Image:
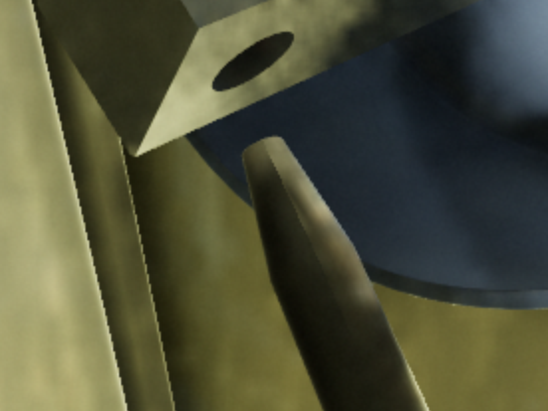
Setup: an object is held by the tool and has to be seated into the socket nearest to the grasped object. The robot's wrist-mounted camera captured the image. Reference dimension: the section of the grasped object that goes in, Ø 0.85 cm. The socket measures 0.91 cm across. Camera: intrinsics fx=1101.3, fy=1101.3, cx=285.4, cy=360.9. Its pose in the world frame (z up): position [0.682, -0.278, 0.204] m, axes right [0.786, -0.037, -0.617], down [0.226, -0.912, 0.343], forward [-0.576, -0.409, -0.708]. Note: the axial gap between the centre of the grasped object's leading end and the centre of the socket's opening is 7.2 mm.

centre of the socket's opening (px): (253, 62)
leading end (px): (260, 144)
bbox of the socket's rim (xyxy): [212, 31, 294, 91]
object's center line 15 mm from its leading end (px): (324, 292)
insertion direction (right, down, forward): [-0.53, -0.85, 0.05]
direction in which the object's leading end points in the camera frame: [-0.39, -0.92, 0.07]
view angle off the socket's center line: 73°
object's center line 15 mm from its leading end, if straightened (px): (346, 280)
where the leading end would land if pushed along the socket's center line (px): (219, 80)
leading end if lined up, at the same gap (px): (293, 126)
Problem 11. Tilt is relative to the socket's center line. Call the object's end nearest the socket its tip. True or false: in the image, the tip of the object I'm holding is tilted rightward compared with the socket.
True
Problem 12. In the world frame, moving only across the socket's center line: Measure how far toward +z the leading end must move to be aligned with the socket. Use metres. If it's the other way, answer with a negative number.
-0.0031
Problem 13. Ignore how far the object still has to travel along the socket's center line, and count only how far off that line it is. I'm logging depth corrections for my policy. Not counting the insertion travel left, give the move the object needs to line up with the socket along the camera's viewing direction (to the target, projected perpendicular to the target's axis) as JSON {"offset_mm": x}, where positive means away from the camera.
{"offset_mm": 1.1}
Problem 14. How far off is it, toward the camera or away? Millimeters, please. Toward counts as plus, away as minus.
+1.1 mm
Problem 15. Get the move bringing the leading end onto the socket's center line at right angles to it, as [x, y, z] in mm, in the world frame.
[1.6, 1.3, -3.1]
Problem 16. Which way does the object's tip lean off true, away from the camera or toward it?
Away
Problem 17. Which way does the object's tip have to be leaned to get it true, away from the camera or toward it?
Toward
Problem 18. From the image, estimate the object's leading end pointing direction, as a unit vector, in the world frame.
[-0.55, 0.82, -0.12]
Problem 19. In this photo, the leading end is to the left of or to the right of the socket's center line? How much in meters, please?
left, 0.0035 m
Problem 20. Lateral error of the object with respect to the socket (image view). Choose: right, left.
Left
